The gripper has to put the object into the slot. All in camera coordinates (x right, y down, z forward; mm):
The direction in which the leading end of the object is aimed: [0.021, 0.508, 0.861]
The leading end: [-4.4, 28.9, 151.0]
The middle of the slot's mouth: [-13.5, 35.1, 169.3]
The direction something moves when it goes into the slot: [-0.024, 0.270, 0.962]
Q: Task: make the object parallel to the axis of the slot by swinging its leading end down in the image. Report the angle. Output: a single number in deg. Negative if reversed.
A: -15
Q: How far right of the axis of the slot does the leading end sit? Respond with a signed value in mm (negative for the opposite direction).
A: 8.7
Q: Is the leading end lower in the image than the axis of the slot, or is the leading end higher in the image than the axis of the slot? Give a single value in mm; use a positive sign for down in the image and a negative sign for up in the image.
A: -1.0
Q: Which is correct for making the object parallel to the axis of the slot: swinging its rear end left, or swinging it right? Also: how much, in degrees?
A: Right, 3°
